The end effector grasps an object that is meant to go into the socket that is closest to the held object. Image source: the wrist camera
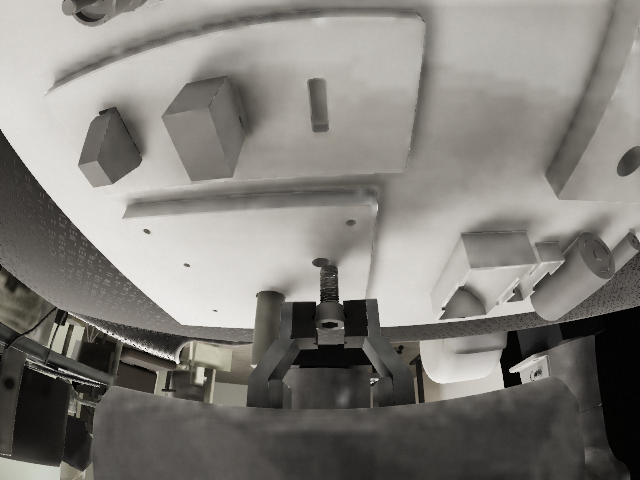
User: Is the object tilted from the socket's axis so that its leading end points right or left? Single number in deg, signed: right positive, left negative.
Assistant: 0

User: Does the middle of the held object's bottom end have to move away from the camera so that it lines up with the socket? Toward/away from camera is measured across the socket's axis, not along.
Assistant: no

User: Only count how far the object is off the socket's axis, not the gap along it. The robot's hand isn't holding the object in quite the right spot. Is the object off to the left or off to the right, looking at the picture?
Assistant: It's off to the right.

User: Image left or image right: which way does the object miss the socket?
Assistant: Image right

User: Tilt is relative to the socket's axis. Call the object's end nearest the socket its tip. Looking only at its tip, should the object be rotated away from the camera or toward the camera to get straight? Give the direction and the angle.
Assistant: Toward the camera, 3°

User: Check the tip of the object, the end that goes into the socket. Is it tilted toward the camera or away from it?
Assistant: Away from it
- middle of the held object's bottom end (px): (329, 269)
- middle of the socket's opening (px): (321, 262)
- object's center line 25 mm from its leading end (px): (329, 318)
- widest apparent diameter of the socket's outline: 18 px
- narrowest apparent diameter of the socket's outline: 9 px
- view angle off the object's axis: 57 degrees
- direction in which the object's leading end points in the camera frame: [0.00, -0.78, 0.63]
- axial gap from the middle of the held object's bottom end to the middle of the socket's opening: 2.4 mm
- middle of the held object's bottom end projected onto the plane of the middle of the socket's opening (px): (329, 264)
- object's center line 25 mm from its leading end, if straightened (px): (329, 319)
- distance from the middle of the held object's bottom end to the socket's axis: 4.1 mm
